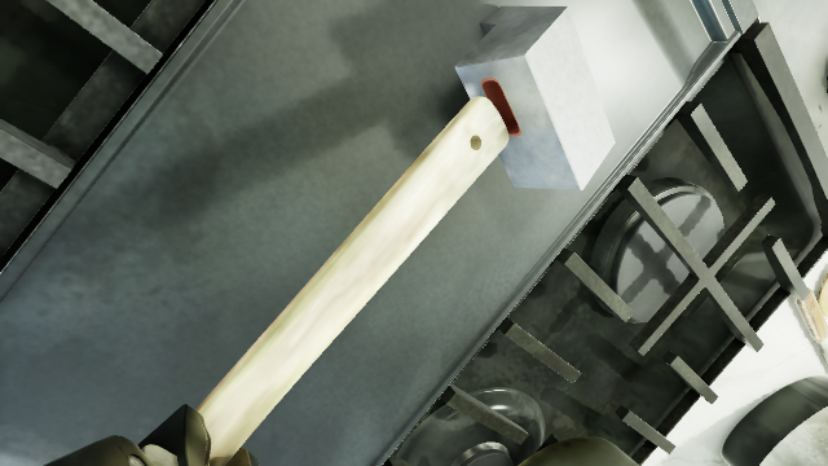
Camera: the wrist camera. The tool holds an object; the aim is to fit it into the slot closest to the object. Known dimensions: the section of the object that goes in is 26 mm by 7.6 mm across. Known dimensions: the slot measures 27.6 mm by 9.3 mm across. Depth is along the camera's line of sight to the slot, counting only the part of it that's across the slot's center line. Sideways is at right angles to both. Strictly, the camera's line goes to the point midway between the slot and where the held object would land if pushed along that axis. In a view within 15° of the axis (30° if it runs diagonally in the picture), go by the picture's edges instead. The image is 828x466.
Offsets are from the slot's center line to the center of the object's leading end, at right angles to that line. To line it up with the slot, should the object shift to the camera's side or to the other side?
the camera's side

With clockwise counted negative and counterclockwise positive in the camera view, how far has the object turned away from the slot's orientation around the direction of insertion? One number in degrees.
+6.0°

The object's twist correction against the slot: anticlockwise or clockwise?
The twist correction is clockwise.

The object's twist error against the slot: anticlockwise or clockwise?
The twist error is anticlockwise.
